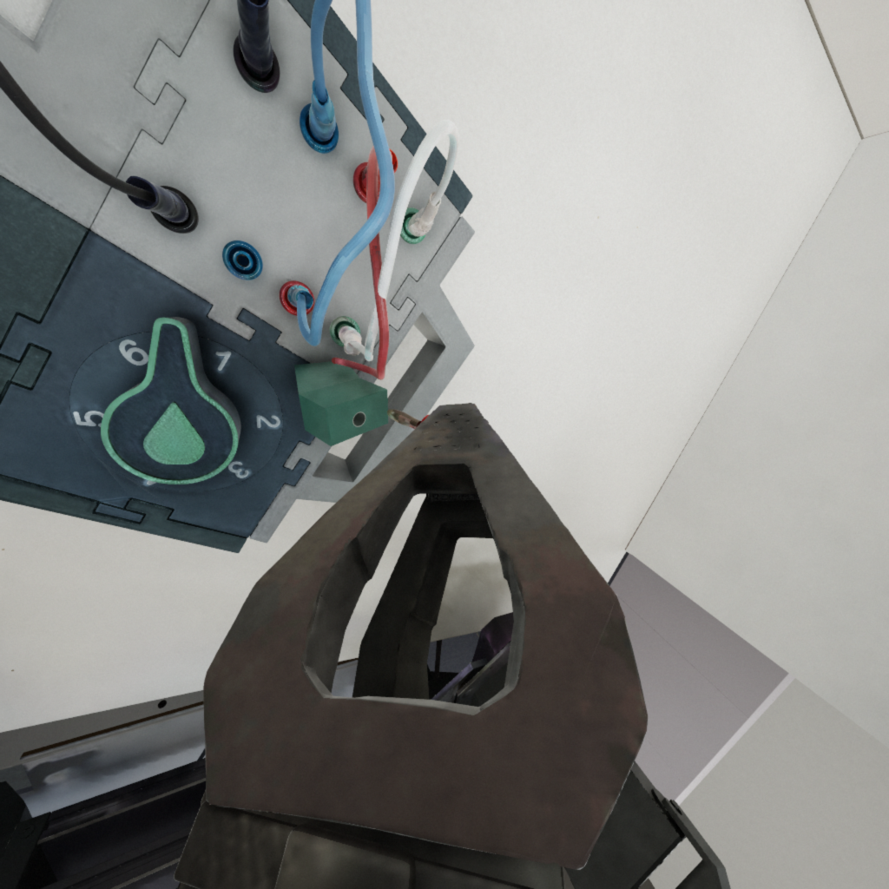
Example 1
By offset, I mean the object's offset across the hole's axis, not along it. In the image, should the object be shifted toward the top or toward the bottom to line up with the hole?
Toward the bottom

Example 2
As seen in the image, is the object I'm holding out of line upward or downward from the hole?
upward

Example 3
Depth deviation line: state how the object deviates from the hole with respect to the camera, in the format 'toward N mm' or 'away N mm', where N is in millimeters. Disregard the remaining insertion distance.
away 4.4 mm

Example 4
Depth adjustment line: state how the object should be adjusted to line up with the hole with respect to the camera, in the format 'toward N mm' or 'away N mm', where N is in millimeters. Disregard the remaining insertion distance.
toward 4.4 mm
